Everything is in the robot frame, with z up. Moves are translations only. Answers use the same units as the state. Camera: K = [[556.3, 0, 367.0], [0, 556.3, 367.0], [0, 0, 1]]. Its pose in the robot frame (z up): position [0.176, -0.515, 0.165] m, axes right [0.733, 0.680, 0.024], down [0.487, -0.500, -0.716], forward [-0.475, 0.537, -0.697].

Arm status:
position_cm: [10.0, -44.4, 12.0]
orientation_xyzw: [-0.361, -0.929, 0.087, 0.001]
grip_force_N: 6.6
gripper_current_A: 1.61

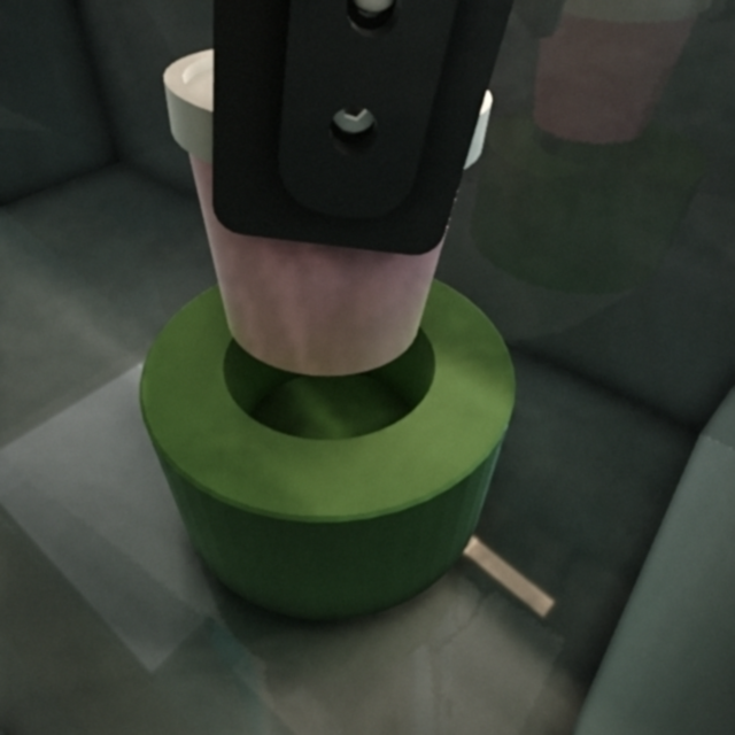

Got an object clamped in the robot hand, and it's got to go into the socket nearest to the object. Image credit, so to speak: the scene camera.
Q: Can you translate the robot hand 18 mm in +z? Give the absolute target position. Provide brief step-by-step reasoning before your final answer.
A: Now at [10.0, -44.4, 12.0]
Move by [0.0, 0.0, 1.8]
x: 10.0 + 0.0 = 10.0
y: -44.4 + 0.0 = -44.4
z: 12.0 + 1.8 = 13.8
Answer: [10.0, -44.4, 13.8]
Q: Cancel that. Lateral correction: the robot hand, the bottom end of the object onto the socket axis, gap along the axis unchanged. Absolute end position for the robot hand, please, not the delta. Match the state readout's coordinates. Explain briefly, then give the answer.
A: Now at [10.0, -44.4, 12.0]
Move by [0.4, -0.2, 0.0]
x: 10.0 + 0.4 = 10.4
y: -44.4 - 0.2 = -44.6
z: 12.0 + 0.0 = 12.0
Answer: [10.4, -44.6, 12.0]
